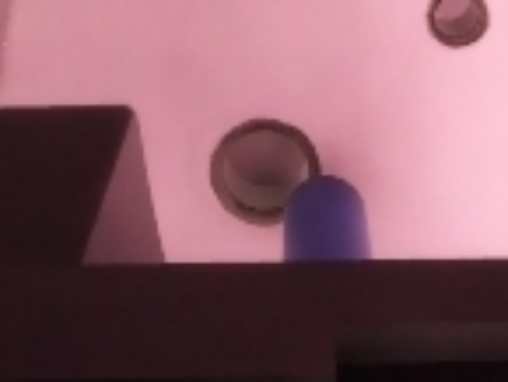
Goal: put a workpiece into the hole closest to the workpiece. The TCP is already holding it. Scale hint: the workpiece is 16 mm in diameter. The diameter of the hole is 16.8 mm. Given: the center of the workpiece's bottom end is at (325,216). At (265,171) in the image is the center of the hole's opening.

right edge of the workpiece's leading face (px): (366,216)
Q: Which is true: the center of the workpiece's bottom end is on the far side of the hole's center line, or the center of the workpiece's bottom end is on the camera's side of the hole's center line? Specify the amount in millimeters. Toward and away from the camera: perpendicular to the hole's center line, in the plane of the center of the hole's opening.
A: 5 mm to the far side
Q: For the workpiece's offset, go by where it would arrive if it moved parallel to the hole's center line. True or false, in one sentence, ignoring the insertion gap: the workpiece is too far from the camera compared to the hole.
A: True, it is too far from the camera.
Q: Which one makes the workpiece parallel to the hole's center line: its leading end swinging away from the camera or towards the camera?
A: towards
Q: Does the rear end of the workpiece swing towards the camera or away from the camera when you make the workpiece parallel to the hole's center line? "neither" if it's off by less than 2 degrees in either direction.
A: away
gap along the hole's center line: 7 mm
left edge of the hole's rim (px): (222,172)
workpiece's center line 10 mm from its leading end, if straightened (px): (327,249)
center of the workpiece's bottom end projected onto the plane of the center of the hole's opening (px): (324,196)
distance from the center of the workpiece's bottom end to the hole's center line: 13 mm
